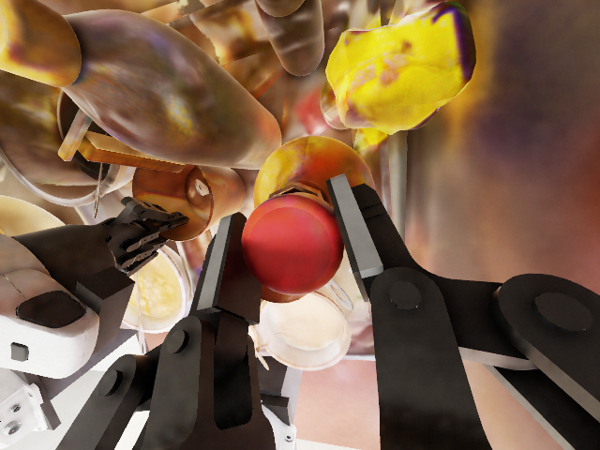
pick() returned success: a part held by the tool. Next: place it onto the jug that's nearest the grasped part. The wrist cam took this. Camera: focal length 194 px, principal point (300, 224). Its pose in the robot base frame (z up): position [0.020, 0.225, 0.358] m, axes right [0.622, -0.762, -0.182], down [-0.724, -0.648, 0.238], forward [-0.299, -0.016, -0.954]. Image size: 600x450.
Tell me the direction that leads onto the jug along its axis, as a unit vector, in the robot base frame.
[0.00, 0.00, -1.00]

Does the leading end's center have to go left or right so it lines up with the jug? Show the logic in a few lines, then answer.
Leading end at (300, 233), jug at (293, 217)
Gap along the axis ≈ 4.2 mm
Pushed straight on, it lands at (301, 230)
Its miss has a component of 8.1 px right
Scale that way ≈ 2.15 px/mm
Offset = 8.1 / 2.15 = 3.8 mm
So: left

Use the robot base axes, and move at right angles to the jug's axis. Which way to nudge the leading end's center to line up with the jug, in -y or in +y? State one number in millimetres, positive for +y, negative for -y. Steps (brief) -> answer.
Move right ≈ -3.7 mm, along [0.63, -0.77, 0.00]
Move down in the image ≈ -6.0 mm, along [-0.77, -0.63, 0.00]
y: -3.7 × -0.77 + -6.0 × -0.63 = 6.6 mm
So: 6.6

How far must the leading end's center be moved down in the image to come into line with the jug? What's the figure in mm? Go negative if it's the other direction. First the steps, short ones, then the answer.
Leading end at (300, 233), jug at (293, 217)
Gap along the axis ≈ 4.2 mm
Pushed straight on, it lands at (301, 230)
Its miss has a component of 12.8 px down in the image
Scale that way ≈ 2.12 px/mm
Offset = 12.8 / 2.12 = 6.0 mm
So: -6.0

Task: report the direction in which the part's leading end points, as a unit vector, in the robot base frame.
[-0.05, -0.01, -1.00]

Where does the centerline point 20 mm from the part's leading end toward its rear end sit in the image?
(290, 247)

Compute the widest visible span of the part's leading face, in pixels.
82 px

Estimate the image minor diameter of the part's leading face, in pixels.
78 px

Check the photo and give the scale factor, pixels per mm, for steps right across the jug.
2.1

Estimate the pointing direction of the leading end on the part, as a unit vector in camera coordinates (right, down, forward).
[0.16, -0.19, 0.97]

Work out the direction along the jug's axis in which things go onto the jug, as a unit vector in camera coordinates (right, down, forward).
[0.18, -0.24, 0.95]

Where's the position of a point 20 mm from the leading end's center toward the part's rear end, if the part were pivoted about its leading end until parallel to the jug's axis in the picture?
(289, 250)
